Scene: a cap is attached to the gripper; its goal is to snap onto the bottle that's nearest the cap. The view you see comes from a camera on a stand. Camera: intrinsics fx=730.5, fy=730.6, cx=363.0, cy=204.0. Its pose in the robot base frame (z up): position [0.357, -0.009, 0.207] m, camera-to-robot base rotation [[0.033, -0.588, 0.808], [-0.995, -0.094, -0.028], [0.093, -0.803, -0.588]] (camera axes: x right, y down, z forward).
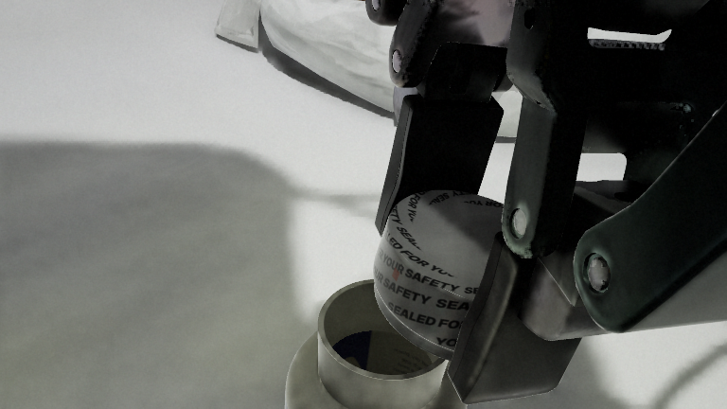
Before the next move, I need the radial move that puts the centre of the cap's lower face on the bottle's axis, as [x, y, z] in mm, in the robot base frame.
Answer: [5.6, 13.6, 0.0]
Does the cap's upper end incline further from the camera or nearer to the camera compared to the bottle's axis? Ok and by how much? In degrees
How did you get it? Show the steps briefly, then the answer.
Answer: If it were straight, the cap would be seen about 48° from end-on
It's seen about 52° from end-on
Its upper end leans 52 - 48 = 4° further from the camera, so its bottom points nearer to the camera
Final answer: 4° further
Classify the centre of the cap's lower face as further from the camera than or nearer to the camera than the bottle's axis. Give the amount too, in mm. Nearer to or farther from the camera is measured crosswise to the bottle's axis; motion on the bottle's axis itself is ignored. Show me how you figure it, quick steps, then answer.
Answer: Bottom at (454, 303), bottle at (386, 324)
Gap along the axis ≈ 14.0 mm
Pushed straight on, it lands at (444, 347)
Its miss has a component of 10.2 px nearer to the camera
Scale that way ≈ 3.07 px/mm
Offset = 10.2 / 3.07 = 3.3 mm
Final answer: 3.3 mm nearer
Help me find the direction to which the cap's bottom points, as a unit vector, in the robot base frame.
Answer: [-0.04, 0.14, -0.99]
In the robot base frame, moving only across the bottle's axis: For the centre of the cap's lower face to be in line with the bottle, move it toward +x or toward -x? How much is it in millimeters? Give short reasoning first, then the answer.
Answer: Move to the right ≈ -14.4 mm, along [-0.16, -0.99, 0.00]
Move further from the camera ≈ 3.3 mm, along [0.99, -0.16, 0.00]
x: -14.4 × -0.16 + 3.3 × 0.99 = 5.6 mm
Final answer: 5.6 mm +x
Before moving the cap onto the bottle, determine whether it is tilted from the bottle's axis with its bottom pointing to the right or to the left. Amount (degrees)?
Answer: 8° left
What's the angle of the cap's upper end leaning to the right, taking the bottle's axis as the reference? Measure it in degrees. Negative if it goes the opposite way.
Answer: 8
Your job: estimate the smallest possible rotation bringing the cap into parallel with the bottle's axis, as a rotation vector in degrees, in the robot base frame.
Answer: [-8, -3, 0]
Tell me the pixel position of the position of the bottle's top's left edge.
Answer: (319, 310)
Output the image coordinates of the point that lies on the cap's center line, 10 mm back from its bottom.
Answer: (469, 269)
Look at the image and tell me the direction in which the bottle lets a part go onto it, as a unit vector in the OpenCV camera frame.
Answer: [-0.09, 0.80, 0.59]
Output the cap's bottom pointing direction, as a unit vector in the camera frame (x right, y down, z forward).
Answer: [-0.23, 0.81, 0.54]
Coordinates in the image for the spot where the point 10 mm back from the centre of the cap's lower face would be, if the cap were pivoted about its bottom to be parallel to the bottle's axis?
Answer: (462, 269)
